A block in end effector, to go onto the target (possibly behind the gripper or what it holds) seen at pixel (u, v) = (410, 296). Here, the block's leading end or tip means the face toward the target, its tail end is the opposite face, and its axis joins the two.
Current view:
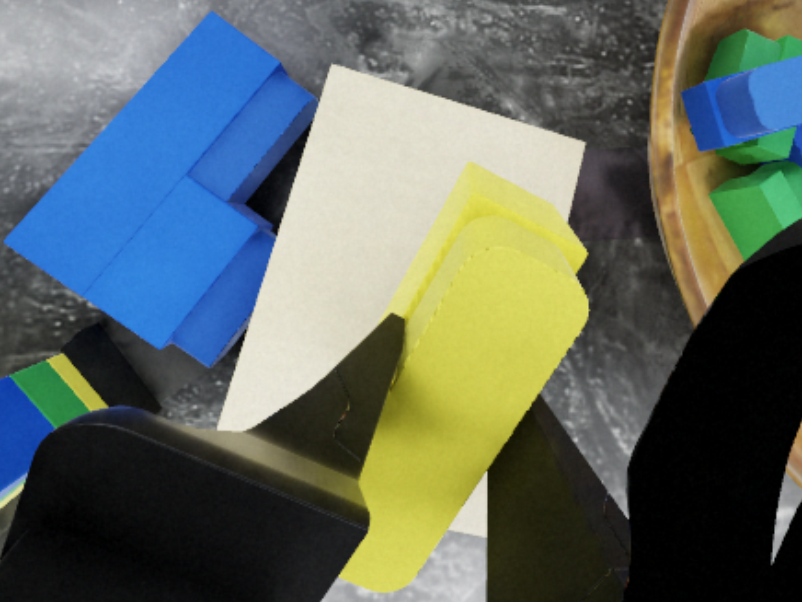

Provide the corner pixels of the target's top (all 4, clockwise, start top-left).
(330, 61), (587, 141), (494, 540), (198, 482)
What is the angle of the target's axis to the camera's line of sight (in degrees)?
10
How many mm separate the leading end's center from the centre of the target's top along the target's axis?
Hard to tell when looking along the axis: roughly 17 to 37 mm. A side view would help.
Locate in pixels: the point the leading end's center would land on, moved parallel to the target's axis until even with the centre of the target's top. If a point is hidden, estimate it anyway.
(432, 293)
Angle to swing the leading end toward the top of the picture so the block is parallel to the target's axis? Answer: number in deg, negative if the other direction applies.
-19
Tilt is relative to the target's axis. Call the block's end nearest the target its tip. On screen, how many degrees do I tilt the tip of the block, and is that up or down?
19°, down
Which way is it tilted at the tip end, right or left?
right
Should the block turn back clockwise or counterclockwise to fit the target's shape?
counterclockwise
